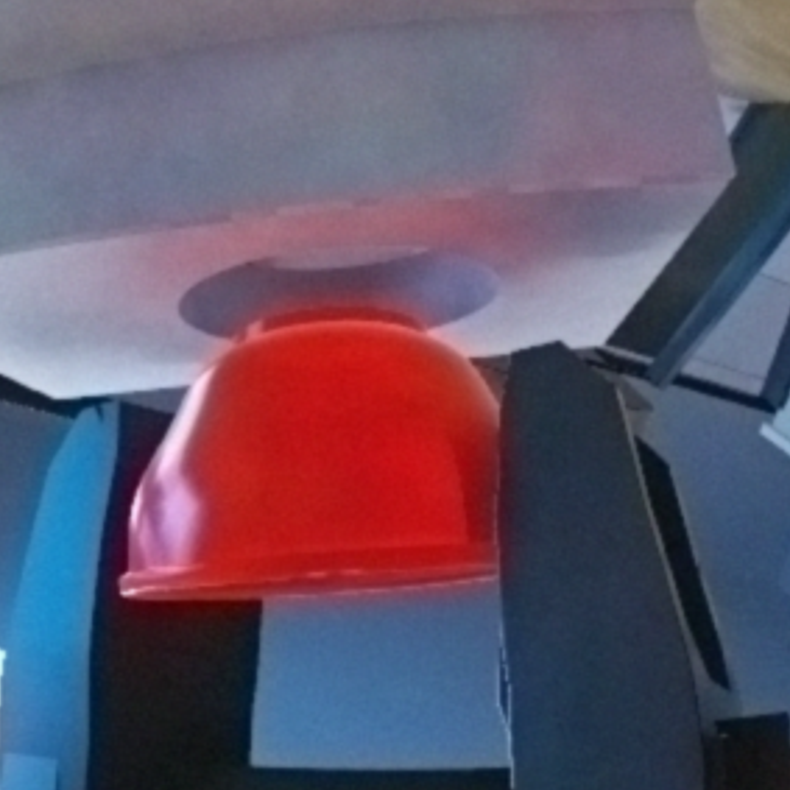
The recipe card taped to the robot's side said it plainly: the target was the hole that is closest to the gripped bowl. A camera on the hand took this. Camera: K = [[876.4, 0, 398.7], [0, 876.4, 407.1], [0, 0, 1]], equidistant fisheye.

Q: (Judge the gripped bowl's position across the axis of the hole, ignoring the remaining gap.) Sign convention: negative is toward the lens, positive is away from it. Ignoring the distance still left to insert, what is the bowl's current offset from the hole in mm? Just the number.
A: -6.8
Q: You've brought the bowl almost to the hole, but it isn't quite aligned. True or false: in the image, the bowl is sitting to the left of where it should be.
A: True
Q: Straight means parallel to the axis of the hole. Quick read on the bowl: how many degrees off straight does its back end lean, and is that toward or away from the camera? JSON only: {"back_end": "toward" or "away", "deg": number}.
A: {"back_end": "toward", "deg": 4}
